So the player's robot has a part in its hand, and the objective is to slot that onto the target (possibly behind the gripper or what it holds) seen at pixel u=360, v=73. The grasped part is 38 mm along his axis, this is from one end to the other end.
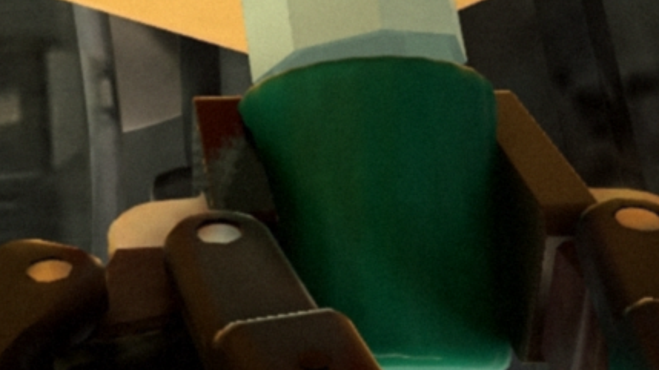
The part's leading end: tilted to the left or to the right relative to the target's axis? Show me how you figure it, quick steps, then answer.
Leading end at (363, 95)
30 mm back along its center line: (374, 313)
If it were straight, that would be at (400, 310)
The difference has a component of 26.0 px to the left
At about 7.8 px/mm, that's 26.0 / 7.8 = 3.3 mm
Its tail end leans asin(3.3 / 30) = 6° that way, so its leading end points to the right
Answer: Right
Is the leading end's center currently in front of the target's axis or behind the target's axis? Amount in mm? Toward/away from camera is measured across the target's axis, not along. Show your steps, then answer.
Leading end at (363, 95), target at (360, 73)
Gap along the axis ≈ 2.3 mm
Pushed straight on, it lands at (360, 79)
Its miss has a component of 6.5 px away from the viewer
Scale that way ≈ 2.44 px/mm
Offset = 6.5 / 2.44 = 2.7 mm
Answer: Behind, 2.7 mm
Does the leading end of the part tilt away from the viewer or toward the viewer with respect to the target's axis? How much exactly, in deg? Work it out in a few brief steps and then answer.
If it were straight, the part would be seen about 71° from end-on
It's seen about 72° from end-on
Its tail end leans 72 - 71 = 1° away from the viewer, so its leading end points toward the viewer
Answer: Toward, 1°
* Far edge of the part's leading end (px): (369, 130)
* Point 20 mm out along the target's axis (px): (384, 215)
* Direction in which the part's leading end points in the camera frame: [-0.01, -0.97, 0.23]
